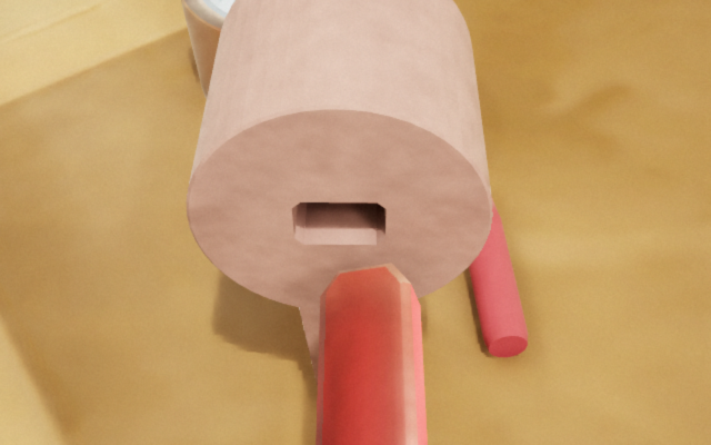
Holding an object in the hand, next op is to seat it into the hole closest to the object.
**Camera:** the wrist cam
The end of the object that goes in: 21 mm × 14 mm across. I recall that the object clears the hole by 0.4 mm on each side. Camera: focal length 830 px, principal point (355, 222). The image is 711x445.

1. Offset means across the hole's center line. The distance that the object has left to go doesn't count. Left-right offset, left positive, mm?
-7.5 mm
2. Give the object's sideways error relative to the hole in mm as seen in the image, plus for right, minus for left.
+7.5 mm
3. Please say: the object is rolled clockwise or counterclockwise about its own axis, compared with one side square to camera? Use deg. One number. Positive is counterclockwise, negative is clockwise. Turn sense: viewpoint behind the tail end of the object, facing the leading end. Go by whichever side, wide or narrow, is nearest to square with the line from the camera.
15
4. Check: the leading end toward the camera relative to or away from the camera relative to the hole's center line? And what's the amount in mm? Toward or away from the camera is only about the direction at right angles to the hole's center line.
Away, 4.9 mm
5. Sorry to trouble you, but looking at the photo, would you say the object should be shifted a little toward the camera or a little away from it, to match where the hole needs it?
toward
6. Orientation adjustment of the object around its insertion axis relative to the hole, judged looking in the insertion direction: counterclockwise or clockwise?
clockwise
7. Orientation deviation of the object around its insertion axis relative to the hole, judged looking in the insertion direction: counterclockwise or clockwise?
counterclockwise
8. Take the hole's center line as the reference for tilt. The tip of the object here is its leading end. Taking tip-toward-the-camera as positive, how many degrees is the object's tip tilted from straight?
6 degrees
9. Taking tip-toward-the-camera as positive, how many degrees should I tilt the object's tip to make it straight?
-6 degrees
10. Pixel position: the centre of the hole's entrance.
(339, 224)
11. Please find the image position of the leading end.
(370, 278)
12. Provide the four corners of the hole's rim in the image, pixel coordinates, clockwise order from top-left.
(291, 202), (386, 203), (385, 245), (295, 244)
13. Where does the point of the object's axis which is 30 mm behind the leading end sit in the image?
(370, 400)
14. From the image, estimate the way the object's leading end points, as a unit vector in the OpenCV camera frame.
[0.01, -0.81, 0.59]
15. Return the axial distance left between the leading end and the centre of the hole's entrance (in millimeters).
12.0 mm
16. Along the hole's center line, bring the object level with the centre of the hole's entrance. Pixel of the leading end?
(370, 238)
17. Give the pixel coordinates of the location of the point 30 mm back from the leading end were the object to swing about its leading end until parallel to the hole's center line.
(370, 393)
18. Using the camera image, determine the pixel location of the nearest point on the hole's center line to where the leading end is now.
(337, 264)
